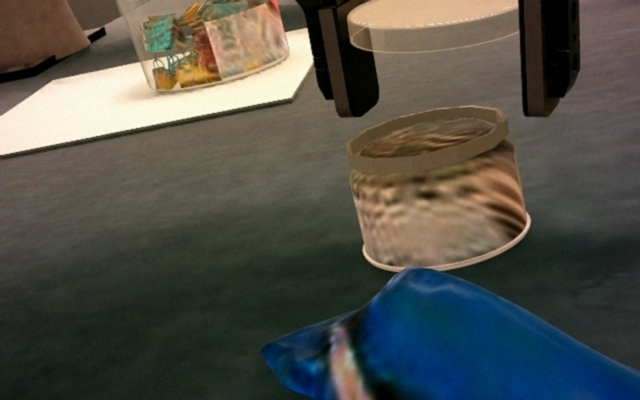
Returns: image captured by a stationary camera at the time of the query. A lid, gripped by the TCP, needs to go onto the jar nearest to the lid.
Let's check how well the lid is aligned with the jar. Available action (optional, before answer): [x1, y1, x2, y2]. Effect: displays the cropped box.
[270, 0, 640, 370]
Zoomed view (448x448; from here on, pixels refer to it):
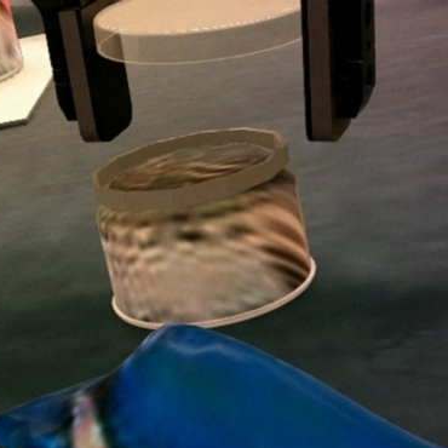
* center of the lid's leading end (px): (207, 33)
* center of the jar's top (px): (187, 159)
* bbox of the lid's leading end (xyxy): [97, 6, 321, 64]
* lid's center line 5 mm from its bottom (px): (205, 14)
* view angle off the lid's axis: 77.1 degrees
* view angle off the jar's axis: 74.6 degrees
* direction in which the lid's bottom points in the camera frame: [0.14, 0.92, 0.35]
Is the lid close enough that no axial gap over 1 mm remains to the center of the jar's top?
no
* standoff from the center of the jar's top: 29 mm
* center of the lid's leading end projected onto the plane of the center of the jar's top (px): (228, 140)
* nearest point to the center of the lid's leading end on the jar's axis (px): (164, 50)
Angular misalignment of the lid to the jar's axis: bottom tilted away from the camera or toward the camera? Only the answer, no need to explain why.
away
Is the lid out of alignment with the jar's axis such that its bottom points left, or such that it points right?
left
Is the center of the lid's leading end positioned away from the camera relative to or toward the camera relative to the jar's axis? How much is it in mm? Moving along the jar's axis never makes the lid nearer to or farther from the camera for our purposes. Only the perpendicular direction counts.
away, 11 mm
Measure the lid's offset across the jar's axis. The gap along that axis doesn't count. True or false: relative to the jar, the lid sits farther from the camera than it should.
True
